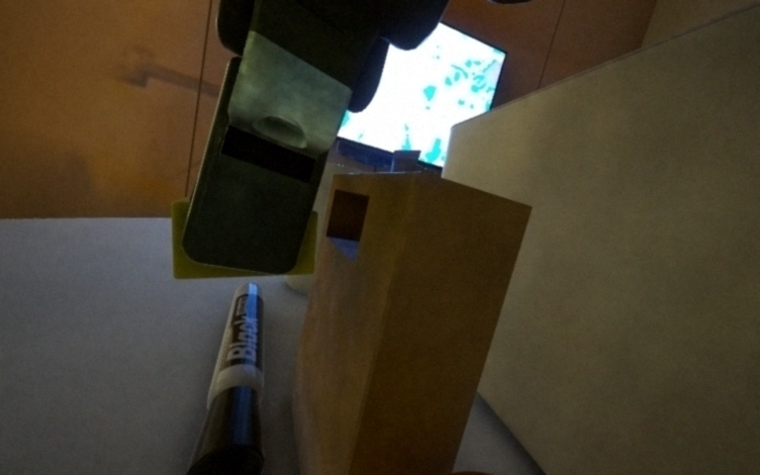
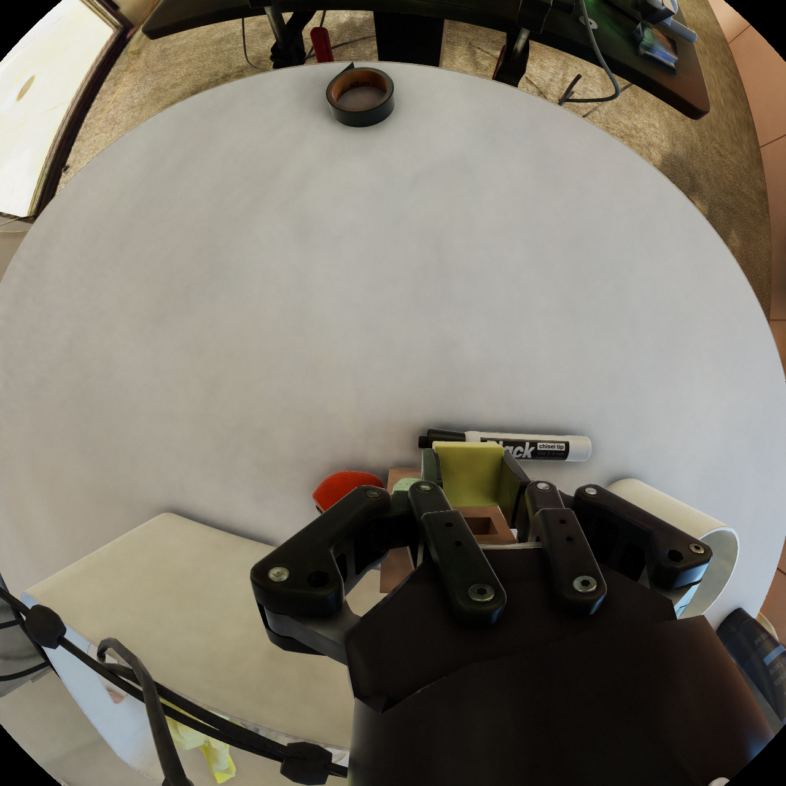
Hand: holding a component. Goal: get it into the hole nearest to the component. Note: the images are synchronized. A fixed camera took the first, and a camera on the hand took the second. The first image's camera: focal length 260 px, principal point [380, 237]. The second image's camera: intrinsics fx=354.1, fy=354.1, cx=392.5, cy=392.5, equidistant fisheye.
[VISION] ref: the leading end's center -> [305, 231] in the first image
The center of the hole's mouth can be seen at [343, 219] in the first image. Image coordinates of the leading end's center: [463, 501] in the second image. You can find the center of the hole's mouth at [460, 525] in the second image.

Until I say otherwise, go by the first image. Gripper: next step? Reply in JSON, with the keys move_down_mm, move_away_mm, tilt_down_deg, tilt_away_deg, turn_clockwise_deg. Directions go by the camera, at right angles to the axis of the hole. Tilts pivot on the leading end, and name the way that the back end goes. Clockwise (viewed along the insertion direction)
{"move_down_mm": -5.3, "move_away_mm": -1.8, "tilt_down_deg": -7, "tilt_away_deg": 0, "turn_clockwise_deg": 0}
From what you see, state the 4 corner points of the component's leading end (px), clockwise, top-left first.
[299, 199], [319, 211], [314, 275], [296, 244]
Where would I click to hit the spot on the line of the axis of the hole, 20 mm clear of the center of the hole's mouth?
[274, 206]
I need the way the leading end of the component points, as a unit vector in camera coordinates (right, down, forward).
[0.90, 0.02, 0.44]
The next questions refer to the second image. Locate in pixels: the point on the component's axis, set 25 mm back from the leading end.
[467, 451]
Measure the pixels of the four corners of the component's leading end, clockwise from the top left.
[429, 496], [491, 496], [499, 506], [432, 506]
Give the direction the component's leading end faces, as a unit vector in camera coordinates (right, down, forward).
[-0.03, 1.00, 0.02]
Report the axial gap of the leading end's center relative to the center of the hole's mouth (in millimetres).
10 mm
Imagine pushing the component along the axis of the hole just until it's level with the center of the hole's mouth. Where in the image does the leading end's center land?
[461, 520]
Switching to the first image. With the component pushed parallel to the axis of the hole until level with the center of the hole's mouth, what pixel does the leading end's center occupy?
[338, 236]
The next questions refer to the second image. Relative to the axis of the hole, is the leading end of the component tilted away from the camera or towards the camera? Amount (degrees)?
towards, 7 deg
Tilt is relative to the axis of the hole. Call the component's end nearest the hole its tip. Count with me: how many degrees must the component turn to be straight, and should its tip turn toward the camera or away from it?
7 degrees, away from the camera.
